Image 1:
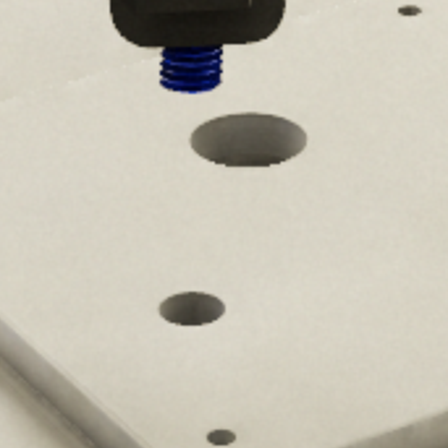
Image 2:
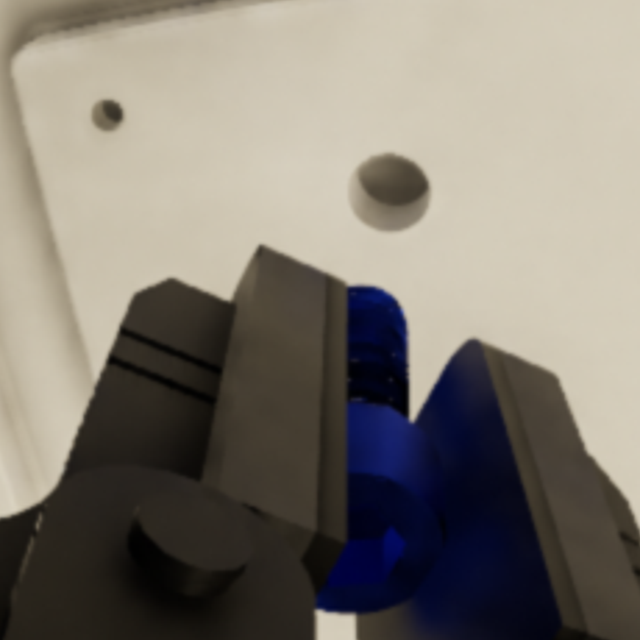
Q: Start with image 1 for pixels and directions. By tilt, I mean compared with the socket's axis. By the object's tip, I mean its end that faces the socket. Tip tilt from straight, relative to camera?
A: 7° toward the camera.

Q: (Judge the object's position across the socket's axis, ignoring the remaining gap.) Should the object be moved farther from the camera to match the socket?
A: No

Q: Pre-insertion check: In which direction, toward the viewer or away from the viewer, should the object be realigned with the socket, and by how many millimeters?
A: Toward the viewer, 0.9 mm
